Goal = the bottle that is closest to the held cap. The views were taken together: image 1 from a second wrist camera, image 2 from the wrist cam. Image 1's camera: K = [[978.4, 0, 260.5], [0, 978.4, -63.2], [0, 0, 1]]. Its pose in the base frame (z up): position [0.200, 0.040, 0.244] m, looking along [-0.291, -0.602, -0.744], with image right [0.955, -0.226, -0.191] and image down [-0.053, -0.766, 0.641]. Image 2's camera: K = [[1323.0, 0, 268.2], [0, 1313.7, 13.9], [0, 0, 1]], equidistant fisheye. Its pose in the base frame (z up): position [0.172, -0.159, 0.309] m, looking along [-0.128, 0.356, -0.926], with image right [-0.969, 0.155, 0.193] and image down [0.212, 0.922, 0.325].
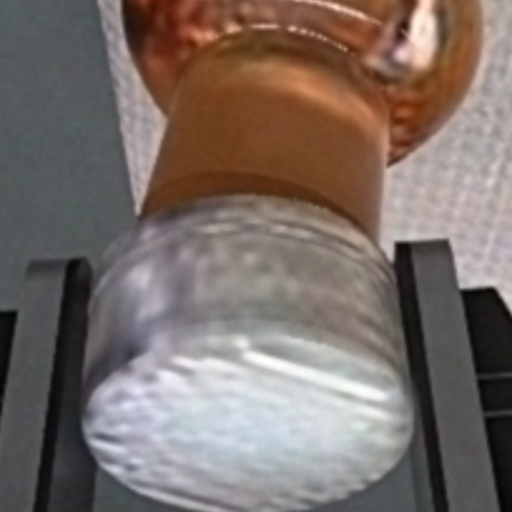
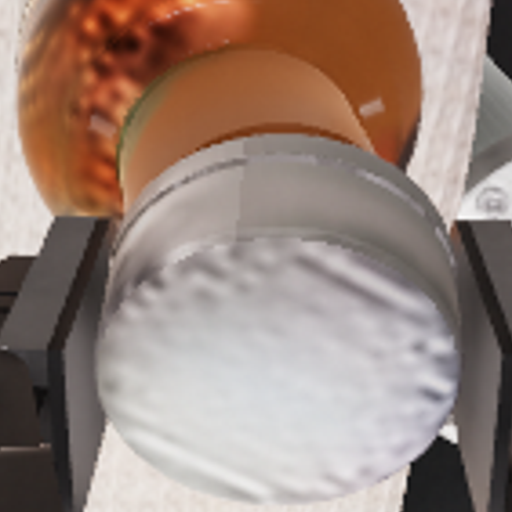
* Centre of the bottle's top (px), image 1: (256, 246)
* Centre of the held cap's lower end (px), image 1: (245, 297)
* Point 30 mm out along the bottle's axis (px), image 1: (206, 472)
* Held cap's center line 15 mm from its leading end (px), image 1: (244, 405)
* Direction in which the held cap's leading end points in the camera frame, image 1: [0.00, -0.56, 0.83]
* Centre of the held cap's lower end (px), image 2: (283, 280)
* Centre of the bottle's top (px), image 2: (270, 248)
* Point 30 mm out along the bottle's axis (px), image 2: (326, 386)
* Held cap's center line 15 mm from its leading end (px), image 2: (283, 361)
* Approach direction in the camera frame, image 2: [-0.19, -0.33, 0.93]
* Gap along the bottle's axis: 7.7 mm
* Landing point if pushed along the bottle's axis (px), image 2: (270, 248)
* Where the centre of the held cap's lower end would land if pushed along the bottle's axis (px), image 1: (256, 246)

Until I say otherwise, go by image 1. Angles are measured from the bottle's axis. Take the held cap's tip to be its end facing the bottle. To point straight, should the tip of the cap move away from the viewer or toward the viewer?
toward

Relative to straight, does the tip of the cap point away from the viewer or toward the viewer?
away

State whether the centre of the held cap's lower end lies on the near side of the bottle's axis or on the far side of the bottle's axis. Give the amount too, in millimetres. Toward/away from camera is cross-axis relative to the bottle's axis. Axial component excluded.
0.0 mm

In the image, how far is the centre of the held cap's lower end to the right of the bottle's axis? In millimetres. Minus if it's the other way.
0.0

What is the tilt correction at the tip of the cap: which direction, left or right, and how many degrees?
Right, 10°

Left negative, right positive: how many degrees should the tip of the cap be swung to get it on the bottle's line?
10°

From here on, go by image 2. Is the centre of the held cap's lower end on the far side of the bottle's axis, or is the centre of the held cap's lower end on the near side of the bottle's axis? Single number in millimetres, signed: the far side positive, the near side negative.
0.0

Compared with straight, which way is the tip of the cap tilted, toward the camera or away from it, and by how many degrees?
Toward the camera, 2°

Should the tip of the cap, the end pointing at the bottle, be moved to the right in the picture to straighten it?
No

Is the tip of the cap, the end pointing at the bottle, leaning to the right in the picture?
Yes
